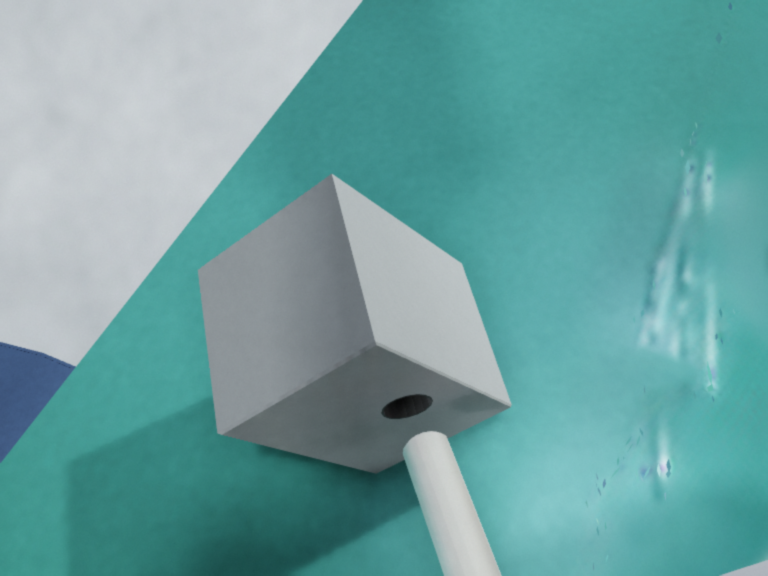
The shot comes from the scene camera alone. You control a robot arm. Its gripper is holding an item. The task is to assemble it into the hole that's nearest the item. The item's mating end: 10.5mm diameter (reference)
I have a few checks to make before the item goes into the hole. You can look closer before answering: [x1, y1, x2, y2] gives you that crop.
[310, 306, 580, 576]
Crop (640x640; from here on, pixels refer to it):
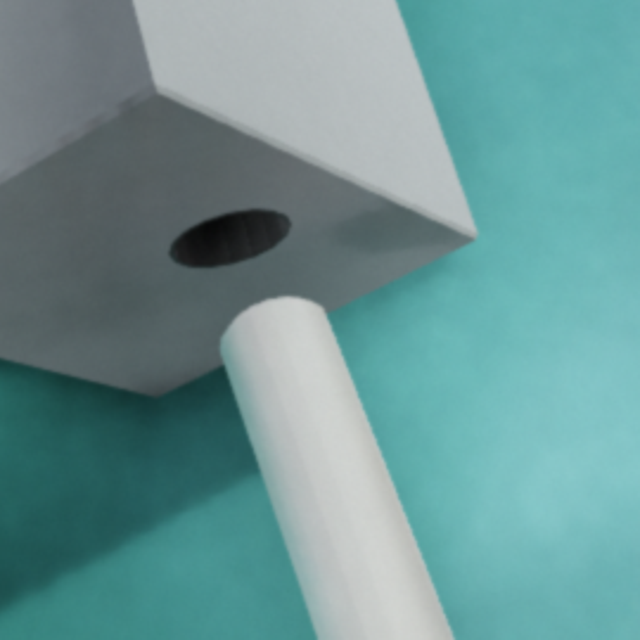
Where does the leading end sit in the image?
(270, 325)
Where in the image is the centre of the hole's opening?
(230, 239)
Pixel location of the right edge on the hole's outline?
(286, 223)
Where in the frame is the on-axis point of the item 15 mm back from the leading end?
(320, 462)
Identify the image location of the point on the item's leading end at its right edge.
(323, 306)
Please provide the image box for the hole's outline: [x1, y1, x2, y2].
[173, 211, 286, 265]
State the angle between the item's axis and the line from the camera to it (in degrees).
58
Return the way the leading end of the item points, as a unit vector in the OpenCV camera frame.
[-0.26, -0.68, 0.69]
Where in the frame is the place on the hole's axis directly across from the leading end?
(254, 328)
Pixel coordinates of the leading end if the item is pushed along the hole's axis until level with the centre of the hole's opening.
(245, 236)
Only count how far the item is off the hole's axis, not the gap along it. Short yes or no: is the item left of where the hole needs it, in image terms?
No
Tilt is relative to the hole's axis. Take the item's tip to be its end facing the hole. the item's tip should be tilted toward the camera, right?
yes
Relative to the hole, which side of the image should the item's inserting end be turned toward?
Right
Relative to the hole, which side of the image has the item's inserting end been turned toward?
Left
